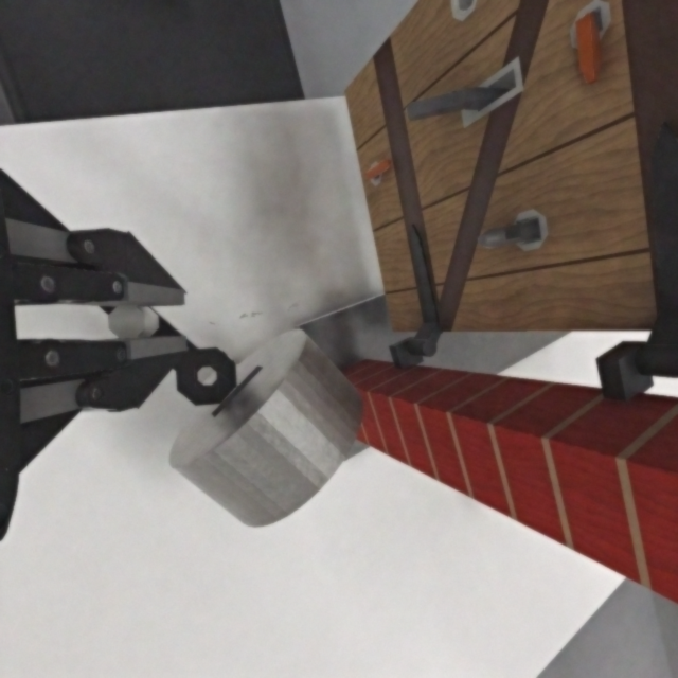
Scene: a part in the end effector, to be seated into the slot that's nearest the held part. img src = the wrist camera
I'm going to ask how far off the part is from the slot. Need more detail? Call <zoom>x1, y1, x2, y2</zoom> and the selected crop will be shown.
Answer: <zoom>40, 230, 280, 470</zoom>
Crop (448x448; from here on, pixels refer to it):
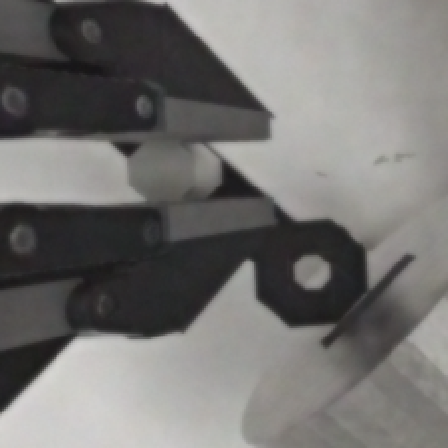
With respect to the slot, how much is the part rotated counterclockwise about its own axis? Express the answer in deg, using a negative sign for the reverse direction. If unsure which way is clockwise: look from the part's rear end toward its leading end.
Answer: -11
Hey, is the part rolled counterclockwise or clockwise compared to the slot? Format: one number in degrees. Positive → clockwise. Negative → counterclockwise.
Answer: 11
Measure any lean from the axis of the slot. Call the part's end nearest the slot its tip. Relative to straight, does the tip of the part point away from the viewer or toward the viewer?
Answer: toward
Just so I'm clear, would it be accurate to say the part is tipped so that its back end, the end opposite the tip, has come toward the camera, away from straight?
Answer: No
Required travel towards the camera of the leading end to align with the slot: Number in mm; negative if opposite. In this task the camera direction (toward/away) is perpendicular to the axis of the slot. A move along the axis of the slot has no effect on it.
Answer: -1.2
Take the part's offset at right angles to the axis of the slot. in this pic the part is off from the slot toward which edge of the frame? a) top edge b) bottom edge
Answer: b
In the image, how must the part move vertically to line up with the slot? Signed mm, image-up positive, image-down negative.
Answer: +3.9 mm
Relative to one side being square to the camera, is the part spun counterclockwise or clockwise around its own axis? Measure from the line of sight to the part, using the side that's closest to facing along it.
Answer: Clockwise
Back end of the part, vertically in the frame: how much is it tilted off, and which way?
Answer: 2°, down
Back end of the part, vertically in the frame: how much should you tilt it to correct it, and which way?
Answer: 2°, up
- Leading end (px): [352, 306]
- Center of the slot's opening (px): [368, 299]
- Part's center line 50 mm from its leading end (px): [191, 169]
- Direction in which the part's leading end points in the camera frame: [0.71, 0.68, 0.18]
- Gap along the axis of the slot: 1.9 mm
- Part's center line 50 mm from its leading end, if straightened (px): [194, 160]
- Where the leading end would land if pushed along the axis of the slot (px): [358, 311]
